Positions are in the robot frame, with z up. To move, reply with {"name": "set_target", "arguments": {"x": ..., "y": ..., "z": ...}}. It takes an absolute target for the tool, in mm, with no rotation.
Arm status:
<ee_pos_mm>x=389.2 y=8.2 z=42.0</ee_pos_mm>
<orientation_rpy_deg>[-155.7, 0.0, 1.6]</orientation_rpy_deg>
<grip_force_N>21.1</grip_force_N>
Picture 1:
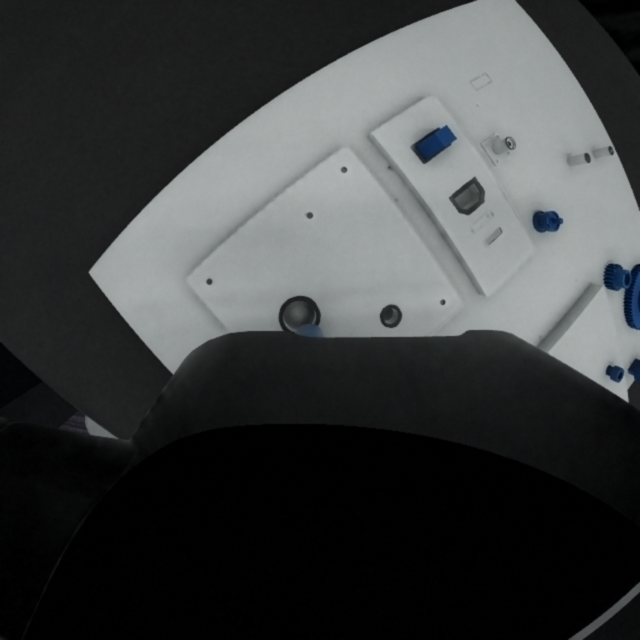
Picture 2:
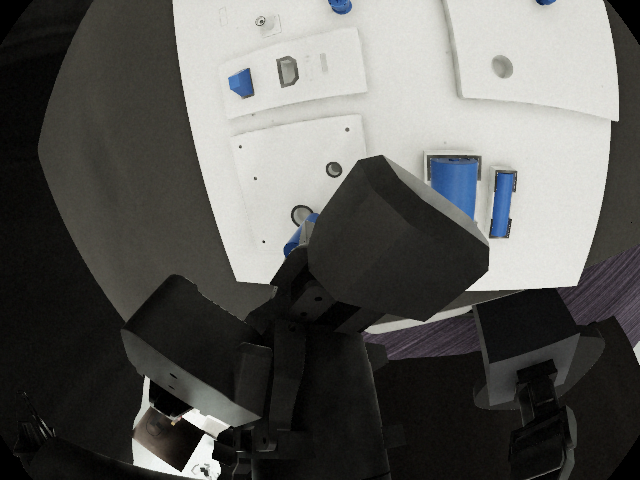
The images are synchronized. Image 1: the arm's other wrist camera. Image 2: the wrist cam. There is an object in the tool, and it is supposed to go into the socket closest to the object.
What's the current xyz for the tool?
x=389.2 y=8.2 z=42.0

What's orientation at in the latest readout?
[-155.7, 0.0, 1.6]

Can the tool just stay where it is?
{"name": "set_target", "arguments": {"x": 389.2, "y": 8.2, "z": 42.0}}
